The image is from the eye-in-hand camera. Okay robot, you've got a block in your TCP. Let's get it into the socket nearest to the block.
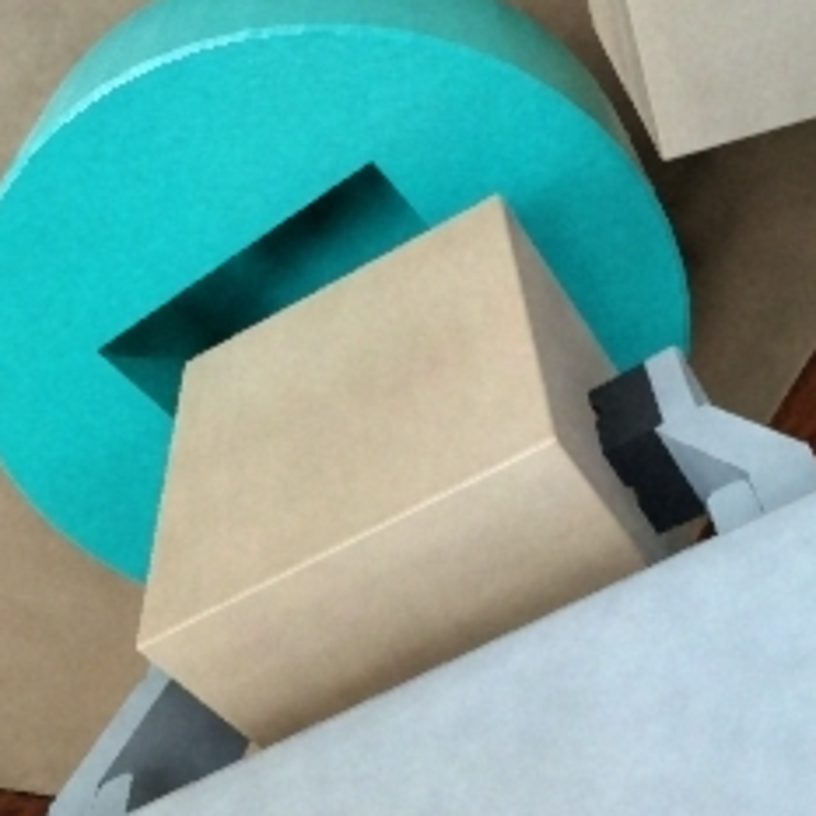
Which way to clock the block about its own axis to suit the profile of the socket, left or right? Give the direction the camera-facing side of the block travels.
Left
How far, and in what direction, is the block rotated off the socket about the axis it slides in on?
5 degrees clockwise
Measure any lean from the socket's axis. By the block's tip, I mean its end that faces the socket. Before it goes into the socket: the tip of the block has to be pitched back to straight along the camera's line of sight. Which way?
Away from the lens
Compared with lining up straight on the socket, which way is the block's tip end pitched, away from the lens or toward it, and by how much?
Toward the lens, 3°
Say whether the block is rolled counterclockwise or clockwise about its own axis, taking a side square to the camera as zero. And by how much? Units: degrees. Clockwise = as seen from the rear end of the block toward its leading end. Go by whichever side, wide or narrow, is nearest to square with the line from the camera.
Counterclockwise, 26°
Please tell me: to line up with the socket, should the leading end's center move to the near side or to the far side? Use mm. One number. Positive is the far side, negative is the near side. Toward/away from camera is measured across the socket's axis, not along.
5
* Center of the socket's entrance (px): (339, 369)
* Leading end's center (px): (430, 392)
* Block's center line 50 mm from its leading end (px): (456, 621)
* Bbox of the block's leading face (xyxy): [184, 190, 651, 558]
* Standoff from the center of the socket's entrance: 15 mm
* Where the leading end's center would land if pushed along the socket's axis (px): (426, 344)
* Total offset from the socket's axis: 17 mm
